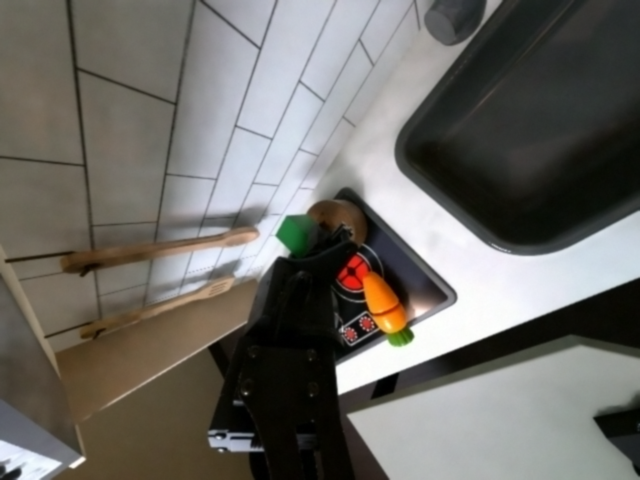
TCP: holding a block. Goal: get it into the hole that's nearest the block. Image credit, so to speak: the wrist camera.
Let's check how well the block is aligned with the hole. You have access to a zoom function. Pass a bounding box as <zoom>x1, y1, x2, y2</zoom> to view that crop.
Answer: <zoom>260, 190, 360, 290</zoom>
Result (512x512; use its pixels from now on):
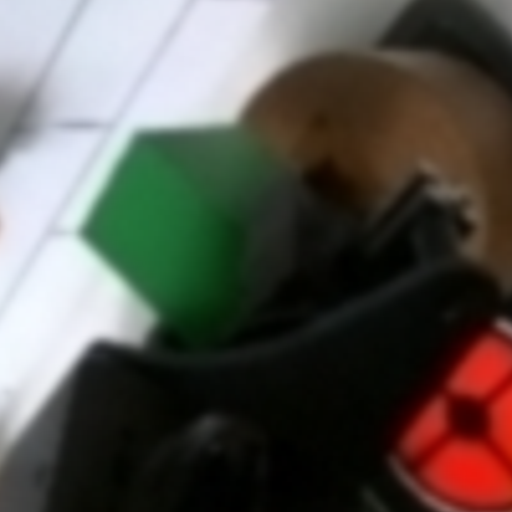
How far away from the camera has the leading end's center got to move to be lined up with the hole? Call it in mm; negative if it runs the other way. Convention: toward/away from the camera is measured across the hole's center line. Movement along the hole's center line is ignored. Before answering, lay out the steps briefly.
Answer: Leading end at (269, 223), hole at (338, 211)
Gap along the axis ≈ 27.4 mm
Pushed straight in, it lands at (336, 207)
Its miss has a component of 1.2 px away from the camera
Scale that way ≈ 3.45 px/mm
Offset = 1.2 / 3.45 = 0.3 mm
Final answer: -0.3
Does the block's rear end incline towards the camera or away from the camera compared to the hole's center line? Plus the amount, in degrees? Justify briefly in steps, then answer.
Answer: If it were straight, the block would be seen about 37° from end-on
It's seen about 31° from end-on
Its rear end leans 37 - 31 = 6° towards the camera, so its leading end points away from the camera
Final answer: towards, 6°
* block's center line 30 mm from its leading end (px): (191, 243)
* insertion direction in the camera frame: [0.56, -0.17, 0.81]
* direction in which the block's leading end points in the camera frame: [0.47, -0.16, 0.87]
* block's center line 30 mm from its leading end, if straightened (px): (179, 245)
